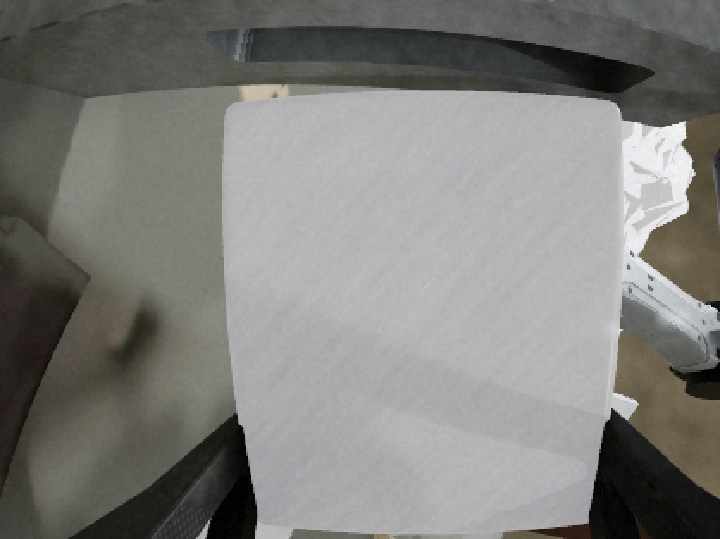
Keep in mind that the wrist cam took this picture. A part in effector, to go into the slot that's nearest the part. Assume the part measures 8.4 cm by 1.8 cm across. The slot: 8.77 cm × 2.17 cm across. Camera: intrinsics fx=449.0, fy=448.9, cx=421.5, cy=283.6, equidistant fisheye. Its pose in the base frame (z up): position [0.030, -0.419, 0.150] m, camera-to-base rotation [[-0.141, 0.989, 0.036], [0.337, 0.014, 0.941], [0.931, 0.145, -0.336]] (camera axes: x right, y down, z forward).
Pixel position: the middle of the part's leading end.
(422, 99)

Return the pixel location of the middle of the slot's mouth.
(426, 50)

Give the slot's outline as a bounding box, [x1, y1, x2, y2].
[194, 32, 661, 95]

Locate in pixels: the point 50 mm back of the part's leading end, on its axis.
(423, 330)

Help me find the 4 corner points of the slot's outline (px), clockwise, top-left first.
(194, 32), (661, 71), (615, 95), (237, 63)

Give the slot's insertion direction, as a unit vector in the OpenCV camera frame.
[0.09, -0.98, -0.18]

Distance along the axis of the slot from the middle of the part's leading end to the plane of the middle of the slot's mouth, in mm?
7.8 mm

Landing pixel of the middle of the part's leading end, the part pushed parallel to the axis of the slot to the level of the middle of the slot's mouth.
(425, 65)

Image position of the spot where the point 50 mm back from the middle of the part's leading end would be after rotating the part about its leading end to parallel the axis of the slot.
(402, 326)

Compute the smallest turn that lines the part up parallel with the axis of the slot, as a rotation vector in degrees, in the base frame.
[-1, 6, 1]

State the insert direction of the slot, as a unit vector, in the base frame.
[-0.99, -0.15, 0.00]

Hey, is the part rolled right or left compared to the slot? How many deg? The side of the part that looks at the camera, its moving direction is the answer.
0 degrees

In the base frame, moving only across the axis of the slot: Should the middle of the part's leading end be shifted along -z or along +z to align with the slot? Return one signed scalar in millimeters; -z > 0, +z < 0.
-3.7

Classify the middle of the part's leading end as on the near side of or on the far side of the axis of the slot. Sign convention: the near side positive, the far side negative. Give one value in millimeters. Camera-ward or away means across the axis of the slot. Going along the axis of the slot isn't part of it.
-10.2

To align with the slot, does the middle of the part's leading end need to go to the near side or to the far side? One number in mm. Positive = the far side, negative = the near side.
-10.2

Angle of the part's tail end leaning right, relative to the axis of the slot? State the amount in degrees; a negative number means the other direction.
5

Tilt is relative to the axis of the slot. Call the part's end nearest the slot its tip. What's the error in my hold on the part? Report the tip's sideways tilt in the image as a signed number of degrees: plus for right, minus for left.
-5°

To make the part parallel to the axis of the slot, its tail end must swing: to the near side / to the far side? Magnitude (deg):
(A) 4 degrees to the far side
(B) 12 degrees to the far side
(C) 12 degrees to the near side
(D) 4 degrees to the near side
A

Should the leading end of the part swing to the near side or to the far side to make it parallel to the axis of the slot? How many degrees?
near side, 4 degrees
